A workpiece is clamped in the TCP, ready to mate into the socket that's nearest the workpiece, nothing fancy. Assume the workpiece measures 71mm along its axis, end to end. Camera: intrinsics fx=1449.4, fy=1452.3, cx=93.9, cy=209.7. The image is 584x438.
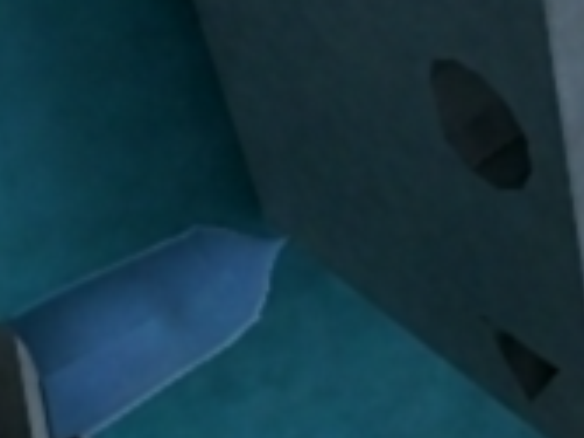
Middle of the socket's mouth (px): [476, 126]
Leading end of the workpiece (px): [288, 236]
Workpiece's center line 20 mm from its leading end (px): [146, 320]
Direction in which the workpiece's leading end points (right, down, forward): [0.86, -0.50, 0.02]
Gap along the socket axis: 26 mm
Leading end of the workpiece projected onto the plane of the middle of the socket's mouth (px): [454, 123]
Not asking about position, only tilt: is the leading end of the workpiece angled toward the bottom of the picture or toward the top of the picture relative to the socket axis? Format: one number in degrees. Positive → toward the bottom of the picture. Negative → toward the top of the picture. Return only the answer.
4
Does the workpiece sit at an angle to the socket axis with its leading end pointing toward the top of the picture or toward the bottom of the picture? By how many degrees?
4 degrees down
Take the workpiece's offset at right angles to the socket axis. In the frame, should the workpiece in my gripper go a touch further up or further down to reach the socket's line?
down
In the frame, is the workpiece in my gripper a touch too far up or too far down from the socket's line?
up
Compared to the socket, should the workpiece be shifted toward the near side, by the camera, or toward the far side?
Toward the near side, 4 mm.
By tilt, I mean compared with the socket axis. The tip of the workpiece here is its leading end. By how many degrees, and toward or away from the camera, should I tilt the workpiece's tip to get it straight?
11 degrees, away from the camera.
